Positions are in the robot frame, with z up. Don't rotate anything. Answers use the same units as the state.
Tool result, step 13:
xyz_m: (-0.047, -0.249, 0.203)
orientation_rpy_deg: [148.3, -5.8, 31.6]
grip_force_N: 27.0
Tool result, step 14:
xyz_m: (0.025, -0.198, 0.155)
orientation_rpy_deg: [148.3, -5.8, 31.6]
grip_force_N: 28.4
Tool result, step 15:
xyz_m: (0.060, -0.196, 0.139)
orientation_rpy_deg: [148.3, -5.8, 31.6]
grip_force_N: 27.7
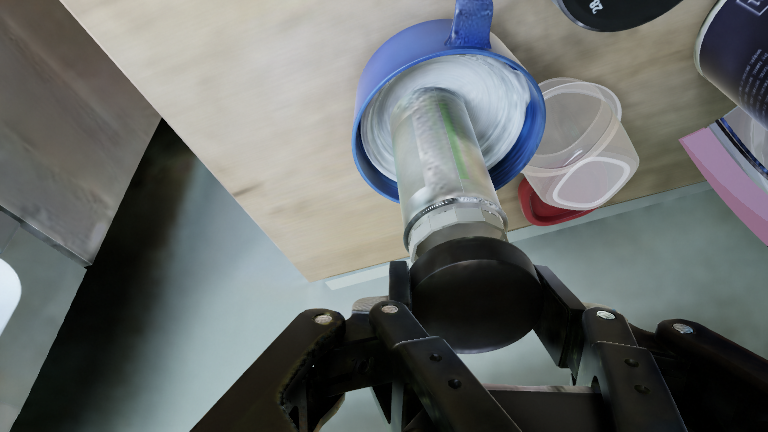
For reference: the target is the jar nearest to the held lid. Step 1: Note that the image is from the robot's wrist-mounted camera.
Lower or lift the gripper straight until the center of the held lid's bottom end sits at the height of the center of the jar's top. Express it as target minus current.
(0.000, 0.000, -0.025)
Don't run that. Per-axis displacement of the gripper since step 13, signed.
(0.107, 0.053, -0.064)
